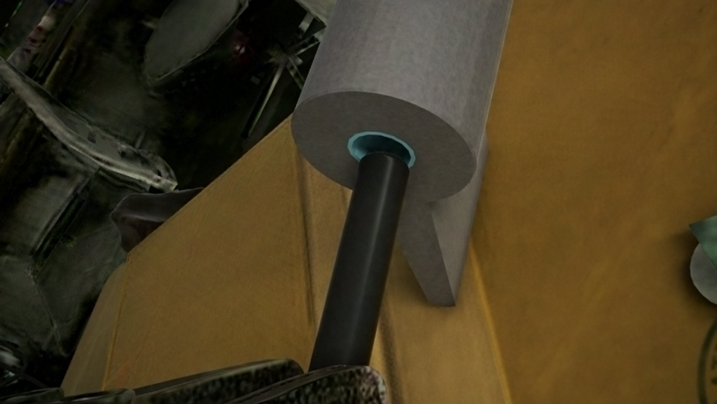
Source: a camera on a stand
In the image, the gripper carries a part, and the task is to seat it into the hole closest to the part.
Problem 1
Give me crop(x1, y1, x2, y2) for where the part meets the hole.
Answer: crop(230, 100, 500, 370)
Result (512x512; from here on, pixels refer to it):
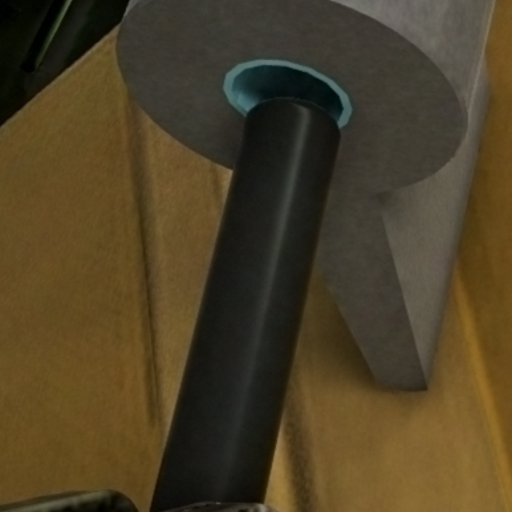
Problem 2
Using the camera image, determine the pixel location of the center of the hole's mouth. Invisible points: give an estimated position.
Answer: [287, 99]
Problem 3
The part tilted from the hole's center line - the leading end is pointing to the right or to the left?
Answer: Left
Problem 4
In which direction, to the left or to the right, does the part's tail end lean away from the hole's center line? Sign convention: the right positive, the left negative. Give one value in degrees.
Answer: 3
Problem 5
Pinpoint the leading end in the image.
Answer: [295, 115]
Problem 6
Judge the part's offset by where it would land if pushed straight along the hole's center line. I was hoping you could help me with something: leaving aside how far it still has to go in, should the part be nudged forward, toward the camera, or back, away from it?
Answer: forward
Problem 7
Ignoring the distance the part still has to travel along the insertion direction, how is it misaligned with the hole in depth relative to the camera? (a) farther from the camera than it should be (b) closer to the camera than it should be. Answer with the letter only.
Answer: a
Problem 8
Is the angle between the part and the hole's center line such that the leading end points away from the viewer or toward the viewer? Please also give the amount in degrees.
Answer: 3° toward
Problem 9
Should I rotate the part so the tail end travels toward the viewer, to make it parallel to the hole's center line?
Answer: Yes
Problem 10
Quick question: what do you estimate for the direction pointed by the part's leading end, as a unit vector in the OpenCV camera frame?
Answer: [0.21, -0.88, 0.43]
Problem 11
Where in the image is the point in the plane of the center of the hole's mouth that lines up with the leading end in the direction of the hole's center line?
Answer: [298, 106]
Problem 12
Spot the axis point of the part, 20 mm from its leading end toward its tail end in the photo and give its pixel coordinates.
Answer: [258, 280]
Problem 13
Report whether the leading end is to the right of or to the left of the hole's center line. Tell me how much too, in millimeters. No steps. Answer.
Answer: 1 mm right
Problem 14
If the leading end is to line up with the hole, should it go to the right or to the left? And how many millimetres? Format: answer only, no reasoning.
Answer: 1 mm left
